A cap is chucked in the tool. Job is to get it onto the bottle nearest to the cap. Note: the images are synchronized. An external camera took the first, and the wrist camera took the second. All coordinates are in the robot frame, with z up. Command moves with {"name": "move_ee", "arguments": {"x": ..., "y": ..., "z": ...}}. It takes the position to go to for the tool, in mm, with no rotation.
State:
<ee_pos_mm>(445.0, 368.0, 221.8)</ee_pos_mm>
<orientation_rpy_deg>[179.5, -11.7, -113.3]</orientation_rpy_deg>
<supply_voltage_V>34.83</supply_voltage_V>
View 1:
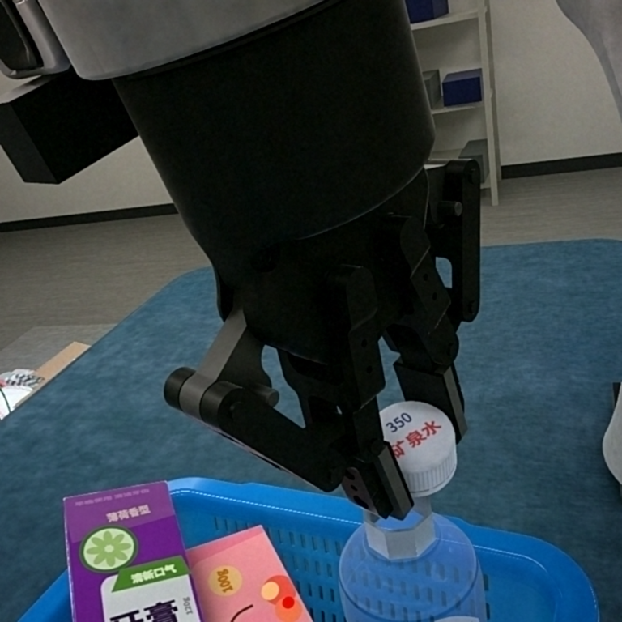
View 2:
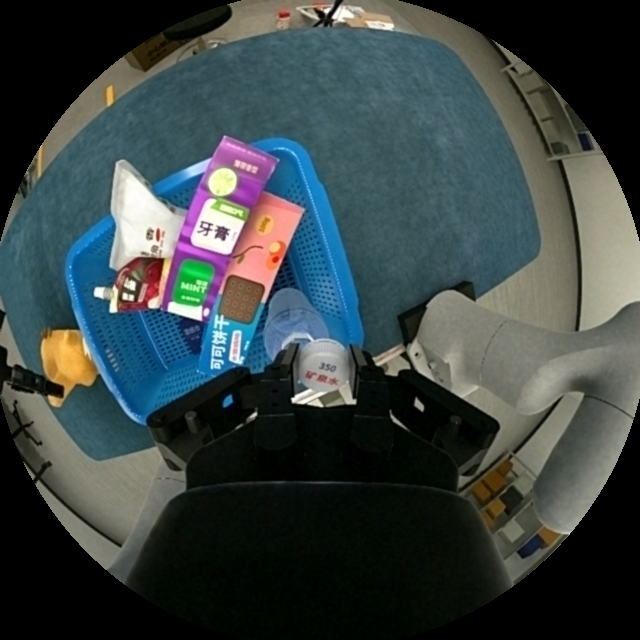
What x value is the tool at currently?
445.0
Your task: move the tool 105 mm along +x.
{"name": "move_ee", "arguments": {"x": 550.0, "y": 368.0, "z": 221.8}}
